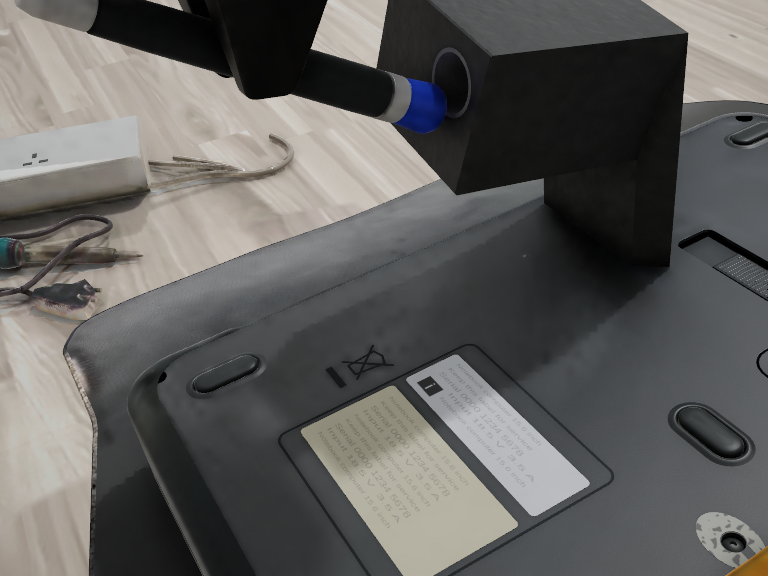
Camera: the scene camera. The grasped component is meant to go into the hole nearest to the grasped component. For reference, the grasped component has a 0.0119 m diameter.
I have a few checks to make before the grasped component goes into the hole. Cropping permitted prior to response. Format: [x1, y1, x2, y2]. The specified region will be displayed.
[280, 30, 500, 250]
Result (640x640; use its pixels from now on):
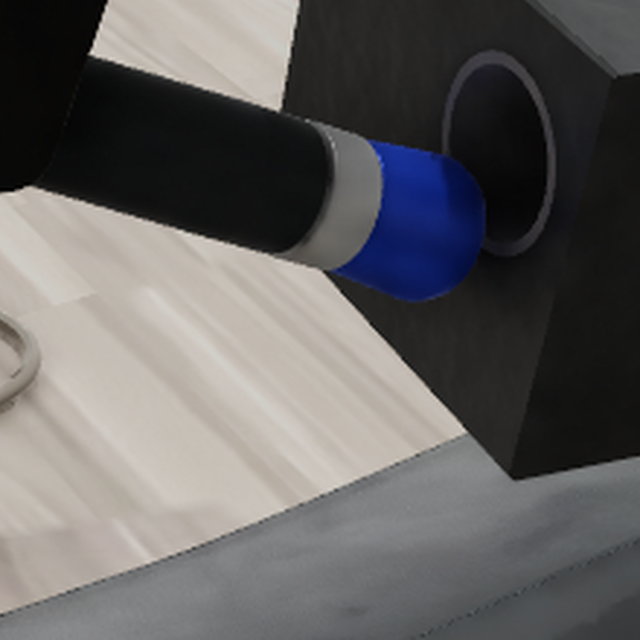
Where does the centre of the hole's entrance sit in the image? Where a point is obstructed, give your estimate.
(497, 154)
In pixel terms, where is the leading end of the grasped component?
(446, 234)
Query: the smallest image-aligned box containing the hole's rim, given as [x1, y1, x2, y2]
[449, 63, 548, 243]
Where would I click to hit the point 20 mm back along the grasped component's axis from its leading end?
(252, 177)
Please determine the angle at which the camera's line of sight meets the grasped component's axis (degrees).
50
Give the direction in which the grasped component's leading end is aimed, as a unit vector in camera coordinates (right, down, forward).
[0.77, 0.10, 0.63]
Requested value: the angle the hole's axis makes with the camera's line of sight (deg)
57
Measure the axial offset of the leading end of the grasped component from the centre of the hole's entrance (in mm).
3
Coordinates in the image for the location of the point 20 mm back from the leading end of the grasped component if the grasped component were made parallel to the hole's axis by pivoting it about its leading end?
(229, 266)
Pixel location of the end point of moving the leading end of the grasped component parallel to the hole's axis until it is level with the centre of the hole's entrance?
(474, 230)
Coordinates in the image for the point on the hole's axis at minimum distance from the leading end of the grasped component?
(468, 158)
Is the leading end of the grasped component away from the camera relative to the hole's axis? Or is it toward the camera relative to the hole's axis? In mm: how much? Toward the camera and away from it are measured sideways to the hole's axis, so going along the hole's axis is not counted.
5 mm away
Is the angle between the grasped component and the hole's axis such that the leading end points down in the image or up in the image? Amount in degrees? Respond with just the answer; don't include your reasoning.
19° down
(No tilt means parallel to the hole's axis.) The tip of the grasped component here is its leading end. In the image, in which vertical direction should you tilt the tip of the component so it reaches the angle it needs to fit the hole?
Up
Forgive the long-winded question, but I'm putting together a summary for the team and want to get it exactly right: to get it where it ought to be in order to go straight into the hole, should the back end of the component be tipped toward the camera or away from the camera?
Away
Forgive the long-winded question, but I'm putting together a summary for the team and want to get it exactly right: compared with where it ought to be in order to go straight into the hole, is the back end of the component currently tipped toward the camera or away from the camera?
Toward
